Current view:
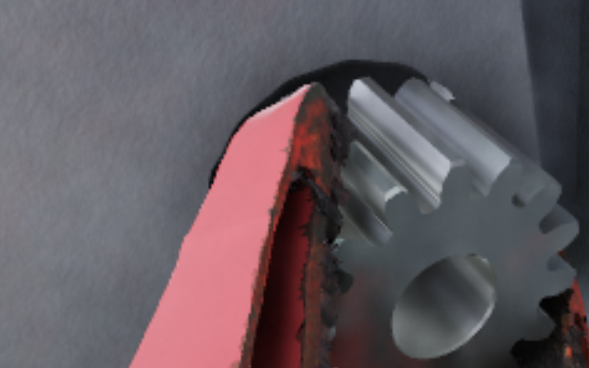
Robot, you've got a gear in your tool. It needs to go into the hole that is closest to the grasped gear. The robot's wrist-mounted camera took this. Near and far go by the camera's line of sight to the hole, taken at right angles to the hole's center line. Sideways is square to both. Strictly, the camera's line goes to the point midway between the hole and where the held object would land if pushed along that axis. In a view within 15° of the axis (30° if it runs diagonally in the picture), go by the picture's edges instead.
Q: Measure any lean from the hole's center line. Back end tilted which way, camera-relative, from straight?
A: Away from the camera.

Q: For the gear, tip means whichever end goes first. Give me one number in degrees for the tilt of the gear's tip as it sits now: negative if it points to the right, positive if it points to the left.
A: +4°

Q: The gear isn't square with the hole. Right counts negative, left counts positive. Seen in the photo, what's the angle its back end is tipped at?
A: -4°

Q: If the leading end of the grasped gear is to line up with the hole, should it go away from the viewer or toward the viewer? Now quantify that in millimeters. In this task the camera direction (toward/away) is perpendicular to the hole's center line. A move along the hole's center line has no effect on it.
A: toward, 0.1 mm

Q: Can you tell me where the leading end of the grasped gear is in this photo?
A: [357, 206]

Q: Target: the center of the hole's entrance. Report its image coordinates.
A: [348, 193]

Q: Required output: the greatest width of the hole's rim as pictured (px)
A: 287 px

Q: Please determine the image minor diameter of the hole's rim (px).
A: 234 px

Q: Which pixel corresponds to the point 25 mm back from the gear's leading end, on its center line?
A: [445, 305]

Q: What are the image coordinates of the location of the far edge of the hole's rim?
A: [411, 282]

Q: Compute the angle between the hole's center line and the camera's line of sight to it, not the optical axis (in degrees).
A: 35°

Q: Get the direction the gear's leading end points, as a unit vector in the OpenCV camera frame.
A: [-0.46, -0.40, 0.79]

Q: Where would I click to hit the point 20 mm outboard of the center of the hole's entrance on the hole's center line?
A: [397, 263]

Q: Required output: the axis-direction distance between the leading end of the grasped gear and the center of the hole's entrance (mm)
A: 4.0 mm

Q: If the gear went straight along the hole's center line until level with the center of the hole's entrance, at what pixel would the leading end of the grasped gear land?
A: [348, 193]

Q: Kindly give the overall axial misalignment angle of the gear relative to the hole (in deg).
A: 7°
